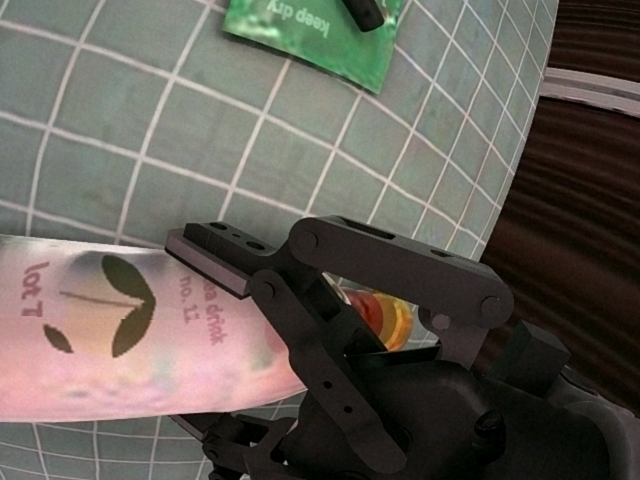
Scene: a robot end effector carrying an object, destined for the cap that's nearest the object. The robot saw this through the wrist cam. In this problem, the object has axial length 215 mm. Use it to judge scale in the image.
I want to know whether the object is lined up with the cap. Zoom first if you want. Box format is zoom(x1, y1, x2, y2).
zoom(180, 140, 470, 430)
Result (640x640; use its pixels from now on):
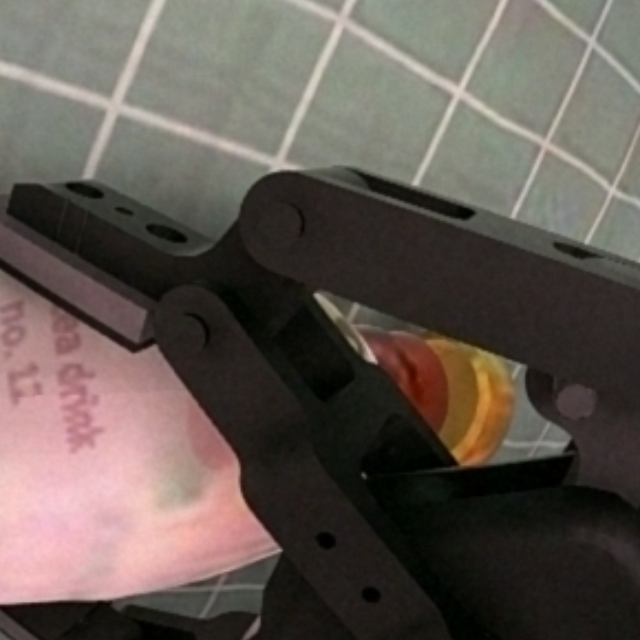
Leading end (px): (397, 394)
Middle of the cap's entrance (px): (427, 400)
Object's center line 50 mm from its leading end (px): (256, 410)
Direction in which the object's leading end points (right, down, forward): [0.71, 0.10, 0.69]
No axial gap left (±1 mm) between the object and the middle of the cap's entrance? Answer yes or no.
No
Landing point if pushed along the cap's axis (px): (428, 400)
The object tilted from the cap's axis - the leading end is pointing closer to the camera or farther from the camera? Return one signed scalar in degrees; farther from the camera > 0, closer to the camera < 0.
4.6
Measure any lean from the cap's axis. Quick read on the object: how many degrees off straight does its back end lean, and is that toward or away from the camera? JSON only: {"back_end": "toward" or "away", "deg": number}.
{"back_end": "toward", "deg": 4.6}
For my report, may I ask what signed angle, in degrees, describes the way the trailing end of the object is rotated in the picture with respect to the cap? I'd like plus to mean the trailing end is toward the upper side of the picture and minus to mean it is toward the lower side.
-12.2°
